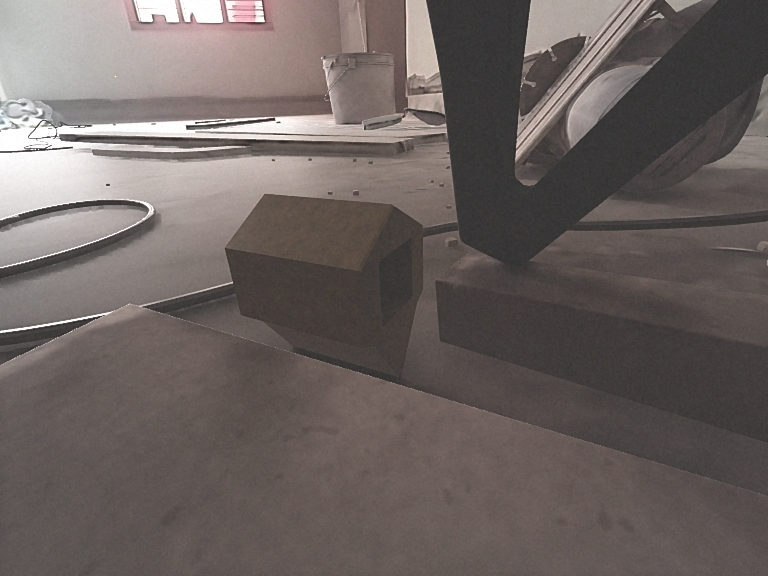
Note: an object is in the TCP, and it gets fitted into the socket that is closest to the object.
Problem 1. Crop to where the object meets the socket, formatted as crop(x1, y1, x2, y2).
crop(300, 20, 730, 450)
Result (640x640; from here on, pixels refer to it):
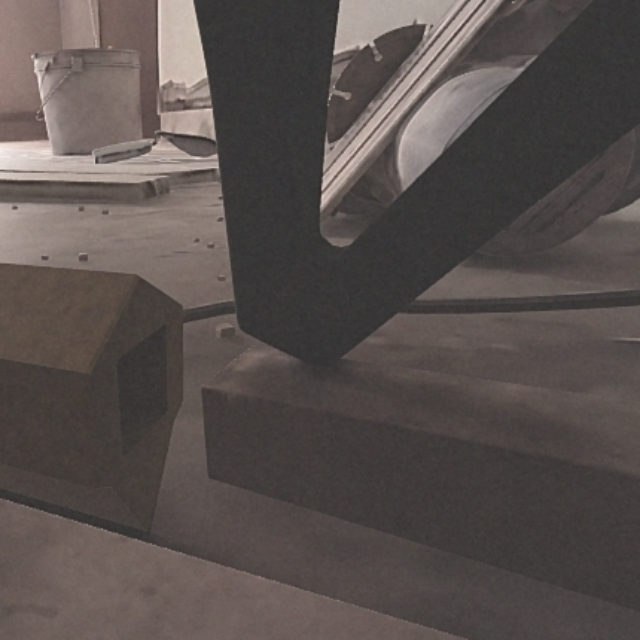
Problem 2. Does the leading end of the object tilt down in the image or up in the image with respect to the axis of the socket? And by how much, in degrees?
Up, 2.1°
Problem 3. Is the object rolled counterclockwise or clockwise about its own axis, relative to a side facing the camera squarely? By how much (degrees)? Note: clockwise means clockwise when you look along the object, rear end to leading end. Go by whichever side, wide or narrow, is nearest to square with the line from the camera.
Counterclockwise, 31.8°
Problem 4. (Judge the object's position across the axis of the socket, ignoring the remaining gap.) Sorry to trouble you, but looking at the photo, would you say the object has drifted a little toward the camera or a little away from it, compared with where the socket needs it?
away
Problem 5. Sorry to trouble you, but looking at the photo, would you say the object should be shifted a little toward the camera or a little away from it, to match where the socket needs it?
toward
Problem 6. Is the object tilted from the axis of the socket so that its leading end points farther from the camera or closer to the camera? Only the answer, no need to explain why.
Farther
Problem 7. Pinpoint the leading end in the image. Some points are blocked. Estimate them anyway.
(229, 409)
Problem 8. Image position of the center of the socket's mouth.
(144, 388)
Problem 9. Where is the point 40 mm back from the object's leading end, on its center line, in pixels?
(542, 480)
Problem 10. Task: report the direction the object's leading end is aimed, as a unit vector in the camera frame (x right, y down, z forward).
[-0.78, -0.19, 0.60]
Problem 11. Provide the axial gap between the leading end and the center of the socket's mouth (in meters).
0.013 m
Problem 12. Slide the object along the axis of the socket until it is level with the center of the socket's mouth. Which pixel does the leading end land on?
(151, 395)
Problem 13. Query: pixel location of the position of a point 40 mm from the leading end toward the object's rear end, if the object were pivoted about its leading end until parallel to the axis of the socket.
(539, 466)
